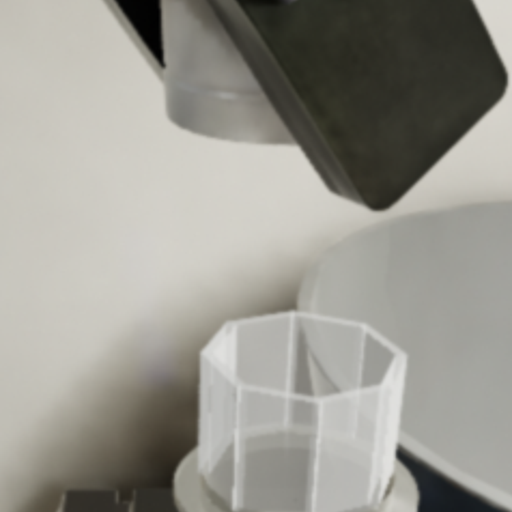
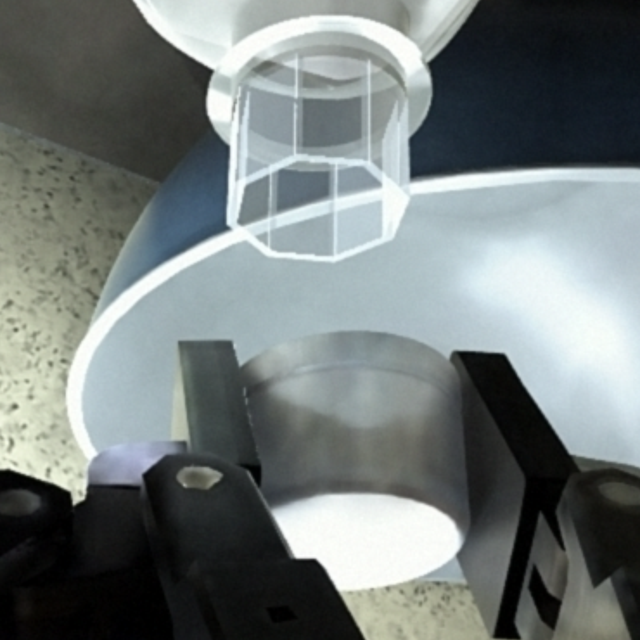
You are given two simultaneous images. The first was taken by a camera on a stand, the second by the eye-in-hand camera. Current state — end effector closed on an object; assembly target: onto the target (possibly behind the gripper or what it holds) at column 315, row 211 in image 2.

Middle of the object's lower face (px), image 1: (304, 108)
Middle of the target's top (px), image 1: (306, 353)
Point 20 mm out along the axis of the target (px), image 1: (318, 202)
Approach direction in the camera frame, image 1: [-0.11, 0.86, 0.50]
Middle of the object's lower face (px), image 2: (338, 398)
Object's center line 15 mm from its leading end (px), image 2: (345, 497)
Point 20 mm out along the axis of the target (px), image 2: (312, 332)
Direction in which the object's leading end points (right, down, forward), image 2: [0.03, -0.87, 0.50]
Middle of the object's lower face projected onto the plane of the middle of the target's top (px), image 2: (340, 211)
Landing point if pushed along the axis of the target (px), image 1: (288, 343)

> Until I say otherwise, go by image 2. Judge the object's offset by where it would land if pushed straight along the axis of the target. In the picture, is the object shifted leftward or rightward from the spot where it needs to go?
It's shifted rightward.

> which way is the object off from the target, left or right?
right

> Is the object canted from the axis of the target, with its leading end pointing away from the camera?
Yes
